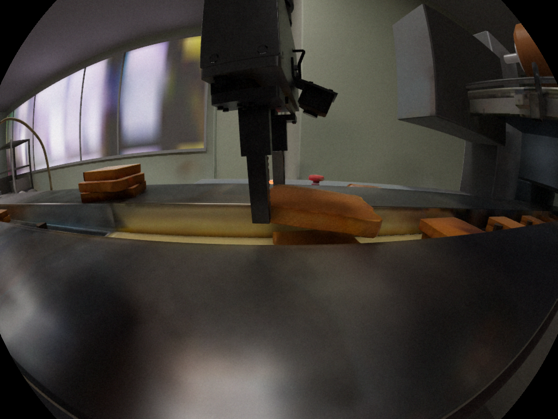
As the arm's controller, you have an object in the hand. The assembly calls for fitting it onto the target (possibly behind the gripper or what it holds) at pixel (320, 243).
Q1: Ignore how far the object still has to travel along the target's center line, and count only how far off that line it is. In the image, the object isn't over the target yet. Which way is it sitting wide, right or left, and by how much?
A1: Left, 5 mm
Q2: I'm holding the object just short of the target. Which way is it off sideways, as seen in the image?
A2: Left.
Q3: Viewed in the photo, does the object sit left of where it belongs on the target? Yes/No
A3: Yes
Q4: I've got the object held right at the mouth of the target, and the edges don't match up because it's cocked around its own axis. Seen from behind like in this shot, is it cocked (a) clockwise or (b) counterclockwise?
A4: a
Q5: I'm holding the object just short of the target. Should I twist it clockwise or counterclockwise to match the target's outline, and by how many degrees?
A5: Counterclockwise, 18 degrees.
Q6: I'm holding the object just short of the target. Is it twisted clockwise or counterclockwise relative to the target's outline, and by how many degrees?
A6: Clockwise, 18 degrees.
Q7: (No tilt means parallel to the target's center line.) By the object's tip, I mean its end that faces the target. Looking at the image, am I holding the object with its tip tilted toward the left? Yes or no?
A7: Yes
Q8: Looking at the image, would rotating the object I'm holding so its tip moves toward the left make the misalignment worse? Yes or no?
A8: Yes
